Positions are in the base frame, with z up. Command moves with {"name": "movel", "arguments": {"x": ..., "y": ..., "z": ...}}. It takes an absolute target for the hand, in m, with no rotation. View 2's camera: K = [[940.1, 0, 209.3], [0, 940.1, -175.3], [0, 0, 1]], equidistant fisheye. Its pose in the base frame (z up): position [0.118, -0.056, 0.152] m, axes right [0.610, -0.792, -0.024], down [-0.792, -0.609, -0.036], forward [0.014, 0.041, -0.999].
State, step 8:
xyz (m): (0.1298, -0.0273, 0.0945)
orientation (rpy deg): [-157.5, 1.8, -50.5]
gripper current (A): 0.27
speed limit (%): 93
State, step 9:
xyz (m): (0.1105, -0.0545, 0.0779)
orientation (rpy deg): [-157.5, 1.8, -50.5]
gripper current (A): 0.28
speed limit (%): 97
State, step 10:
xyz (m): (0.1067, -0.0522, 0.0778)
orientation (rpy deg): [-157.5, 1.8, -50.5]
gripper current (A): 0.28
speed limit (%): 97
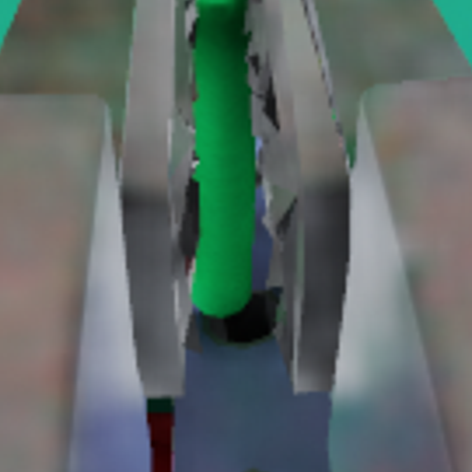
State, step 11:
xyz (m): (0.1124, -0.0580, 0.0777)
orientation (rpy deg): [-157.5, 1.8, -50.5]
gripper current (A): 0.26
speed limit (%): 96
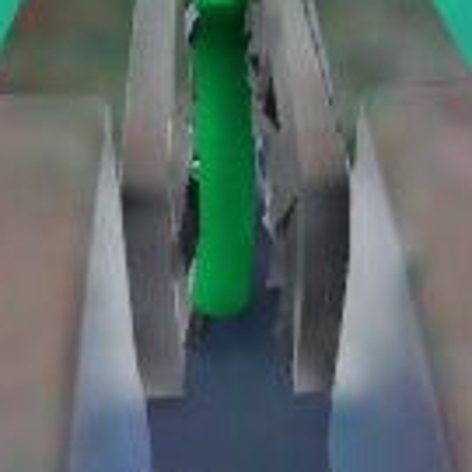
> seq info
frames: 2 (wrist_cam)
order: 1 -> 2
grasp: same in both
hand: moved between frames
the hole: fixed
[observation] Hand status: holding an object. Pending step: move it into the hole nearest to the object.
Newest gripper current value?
0.26 A
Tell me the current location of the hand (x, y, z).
(0.1124, -0.0580, 0.0777)
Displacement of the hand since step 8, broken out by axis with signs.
(-0.0174, -0.0307, -0.0168)
